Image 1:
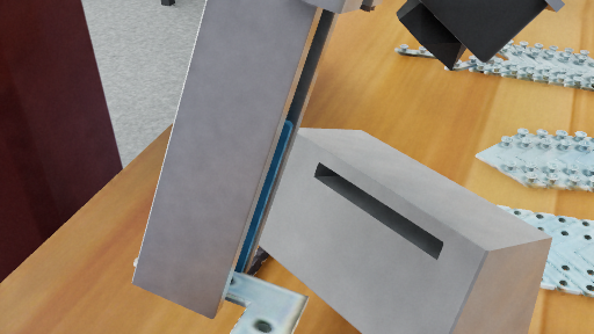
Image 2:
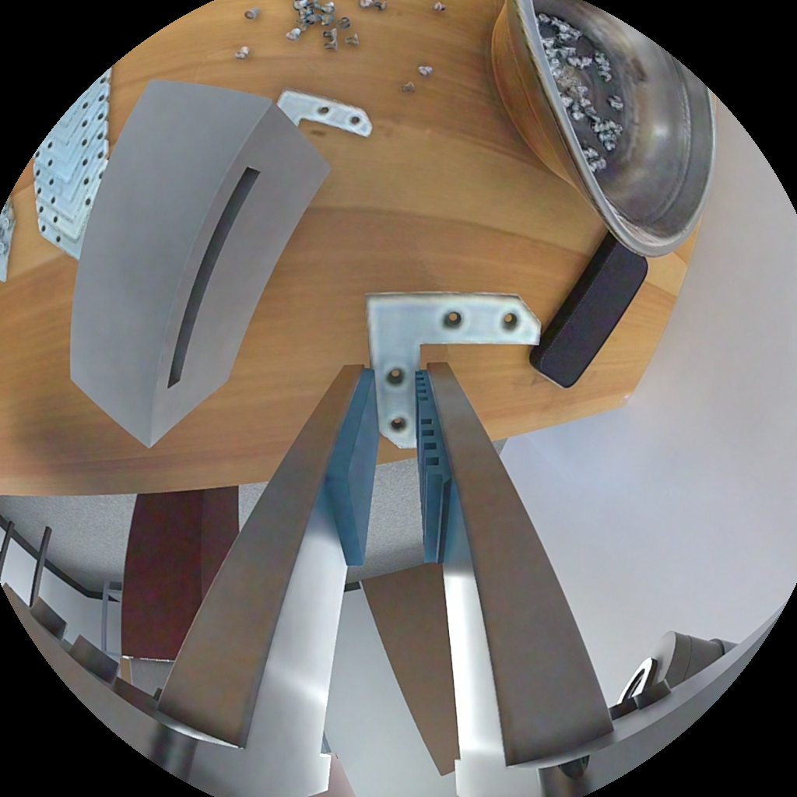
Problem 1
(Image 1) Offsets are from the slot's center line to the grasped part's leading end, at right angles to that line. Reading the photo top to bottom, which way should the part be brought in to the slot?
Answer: Toward the top

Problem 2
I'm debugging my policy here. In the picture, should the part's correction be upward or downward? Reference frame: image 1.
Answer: Upward

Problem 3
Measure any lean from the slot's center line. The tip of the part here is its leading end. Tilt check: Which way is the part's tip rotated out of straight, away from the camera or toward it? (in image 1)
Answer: The tip is rotated 9° toward the camera.

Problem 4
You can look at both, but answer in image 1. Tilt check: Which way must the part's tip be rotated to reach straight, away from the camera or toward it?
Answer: The tip must be rotated 9° away from the camera.

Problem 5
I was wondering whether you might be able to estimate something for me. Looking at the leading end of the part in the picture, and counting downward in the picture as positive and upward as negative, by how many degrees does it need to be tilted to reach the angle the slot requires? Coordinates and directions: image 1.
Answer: -5°

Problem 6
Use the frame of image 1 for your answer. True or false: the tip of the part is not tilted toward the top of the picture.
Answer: True
